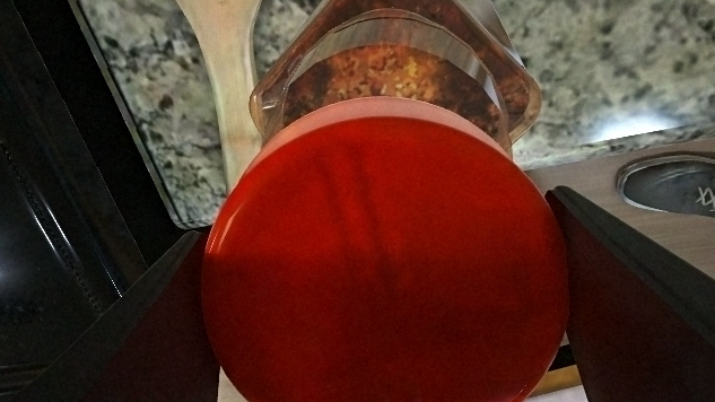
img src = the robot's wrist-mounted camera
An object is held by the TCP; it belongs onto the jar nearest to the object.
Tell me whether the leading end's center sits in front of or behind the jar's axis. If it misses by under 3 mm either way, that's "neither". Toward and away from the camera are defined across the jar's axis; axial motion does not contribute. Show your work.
Leading end at (379, 254), jar at (383, 171)
Gap along the axis ≈ 18.7 mm
Pushed straight on, it lands at (385, 203)
Its miss has a component of 32.1 px away from the viewer
Scale that way ≈ 4.25 px/mm
Offset = 32.1 / 4.25 = 7.6 mm
So: Behind
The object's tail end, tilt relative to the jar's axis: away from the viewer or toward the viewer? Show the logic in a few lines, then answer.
Leading end at (379, 254)
20 mm back along its center line: (383, 302)
If it were straight, that would be at (369, 327)
The difference has a component of 24.5 px toward the viewer
At about 5.01 px/mm, that's 24.5 / 5.01 = 4.9 mm
Its tail end leans asin(4.9 / 20) = 14° that way, so its leading end points away from the viewer
So: Toward
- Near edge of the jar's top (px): (400, 44)
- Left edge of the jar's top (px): (259, 155)
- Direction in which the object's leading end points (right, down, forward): [0.03, -0.30, 0.95]
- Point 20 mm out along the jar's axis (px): (375, 222)
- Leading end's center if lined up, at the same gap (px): (376, 218)
